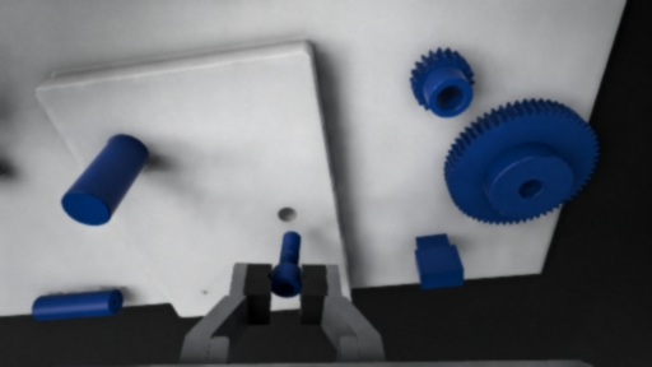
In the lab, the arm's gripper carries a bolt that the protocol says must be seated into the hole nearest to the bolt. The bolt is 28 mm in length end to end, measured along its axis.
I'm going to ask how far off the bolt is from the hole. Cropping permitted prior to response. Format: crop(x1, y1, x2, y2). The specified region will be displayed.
crop(230, 180, 360, 310)
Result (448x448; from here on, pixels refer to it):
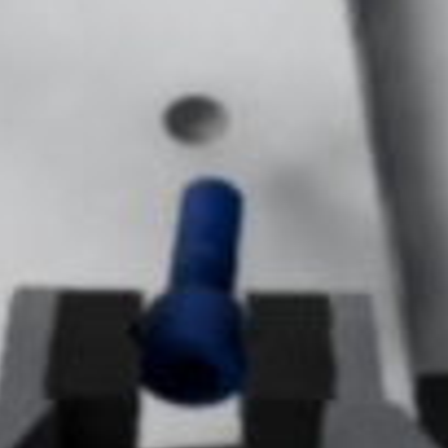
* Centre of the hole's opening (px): (197,122)
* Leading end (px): (212,198)
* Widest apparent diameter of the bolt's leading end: 62 px
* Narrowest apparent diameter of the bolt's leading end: 44 px
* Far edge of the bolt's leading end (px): (210,219)
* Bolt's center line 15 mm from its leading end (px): (201,285)
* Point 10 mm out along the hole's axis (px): (190,174)
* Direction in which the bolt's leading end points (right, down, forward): [0.02, -0.60, 0.80]
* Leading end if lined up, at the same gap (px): (189,182)
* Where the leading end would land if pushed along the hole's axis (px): (219,138)
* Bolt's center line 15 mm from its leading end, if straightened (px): (203,287)
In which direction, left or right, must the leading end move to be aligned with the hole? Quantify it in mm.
3.2 mm left
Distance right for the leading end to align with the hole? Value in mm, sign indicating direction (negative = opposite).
-3.2
